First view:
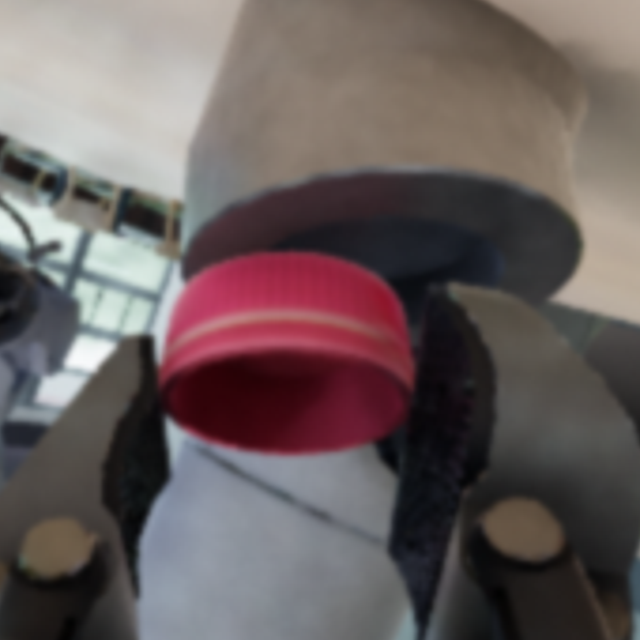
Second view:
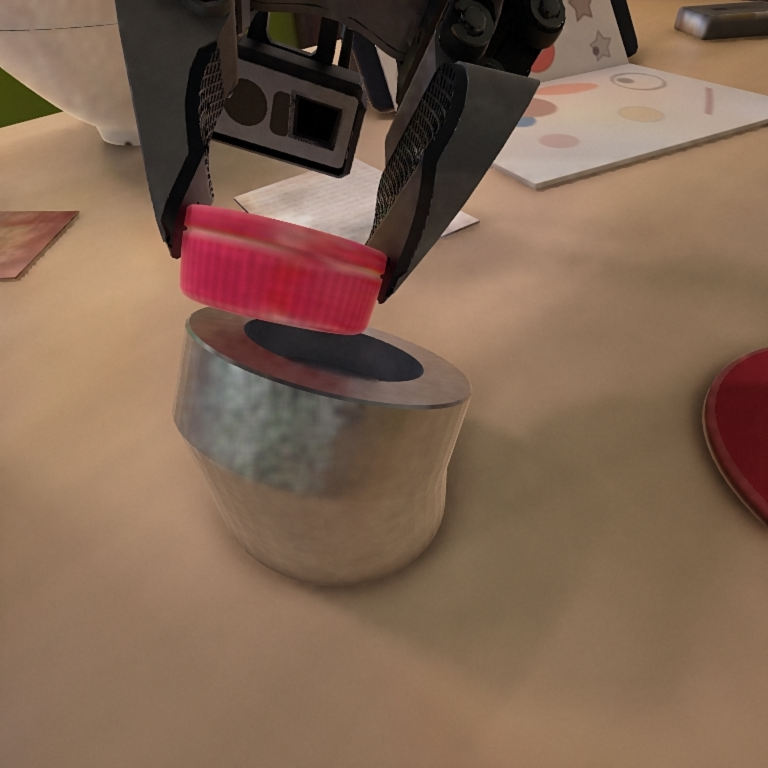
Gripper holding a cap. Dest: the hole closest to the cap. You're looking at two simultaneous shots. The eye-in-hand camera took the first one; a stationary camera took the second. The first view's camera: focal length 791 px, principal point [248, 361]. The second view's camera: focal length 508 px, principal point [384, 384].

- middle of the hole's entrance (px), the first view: [374, 281]
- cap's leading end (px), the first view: [286, 315]
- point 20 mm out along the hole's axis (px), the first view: [379, 393]
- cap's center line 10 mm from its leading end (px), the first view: [285, 366]
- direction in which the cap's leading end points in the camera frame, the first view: [0.04, -0.88, 0.48]
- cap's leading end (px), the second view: [275, 315]
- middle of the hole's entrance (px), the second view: [336, 346]
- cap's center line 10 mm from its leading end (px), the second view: [284, 268]
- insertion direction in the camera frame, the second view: [-0.26, 0.92, 0.30]
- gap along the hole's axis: 5 mm
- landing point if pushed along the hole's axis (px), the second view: [271, 336]
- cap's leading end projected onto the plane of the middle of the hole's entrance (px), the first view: [286, 290]
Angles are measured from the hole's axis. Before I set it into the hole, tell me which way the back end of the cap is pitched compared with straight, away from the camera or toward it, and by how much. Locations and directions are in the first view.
Toward the camera by 8.2°
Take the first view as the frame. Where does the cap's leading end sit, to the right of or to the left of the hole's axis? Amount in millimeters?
15 mm left
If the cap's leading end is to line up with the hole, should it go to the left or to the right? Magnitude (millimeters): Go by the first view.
15 mm right
